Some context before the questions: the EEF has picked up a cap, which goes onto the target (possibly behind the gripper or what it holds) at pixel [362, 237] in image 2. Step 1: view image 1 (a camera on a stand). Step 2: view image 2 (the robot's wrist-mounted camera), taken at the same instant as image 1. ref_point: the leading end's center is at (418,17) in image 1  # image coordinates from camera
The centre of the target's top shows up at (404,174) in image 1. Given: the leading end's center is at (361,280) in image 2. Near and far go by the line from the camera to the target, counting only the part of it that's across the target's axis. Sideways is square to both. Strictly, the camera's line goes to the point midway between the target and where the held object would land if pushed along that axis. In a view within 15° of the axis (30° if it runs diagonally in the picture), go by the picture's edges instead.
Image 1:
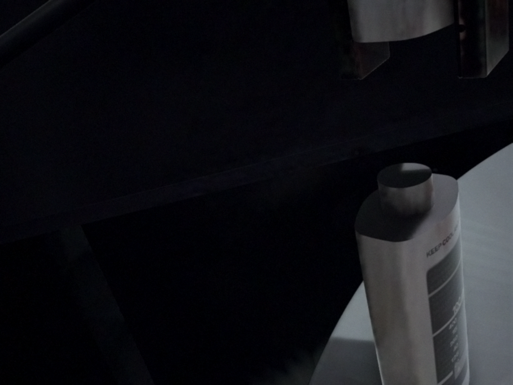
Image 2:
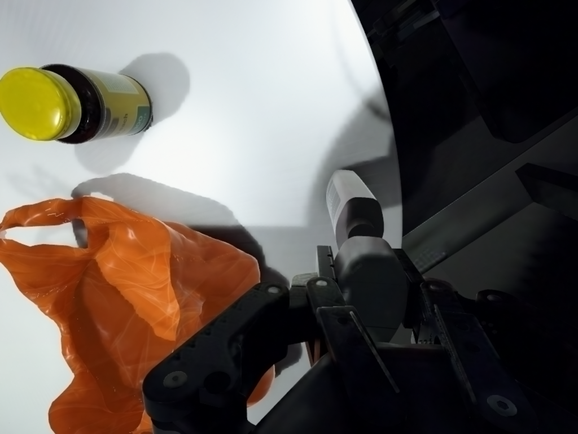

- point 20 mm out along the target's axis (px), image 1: (398,119)
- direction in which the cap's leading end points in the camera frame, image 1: [0.24, 0.86, 0.46]
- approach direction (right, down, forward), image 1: [0.23, 0.86, 0.46]
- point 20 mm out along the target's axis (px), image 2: (368,251)
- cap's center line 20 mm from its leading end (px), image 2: (370,304)
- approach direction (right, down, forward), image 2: [0.04, -0.32, 0.95]
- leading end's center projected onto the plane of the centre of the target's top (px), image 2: (348,239)
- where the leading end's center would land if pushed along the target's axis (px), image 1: (431,175)

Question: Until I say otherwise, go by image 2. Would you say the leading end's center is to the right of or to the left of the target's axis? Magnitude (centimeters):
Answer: left, 0.87 cm

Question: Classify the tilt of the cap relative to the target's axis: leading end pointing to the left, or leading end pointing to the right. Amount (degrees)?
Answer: 0°
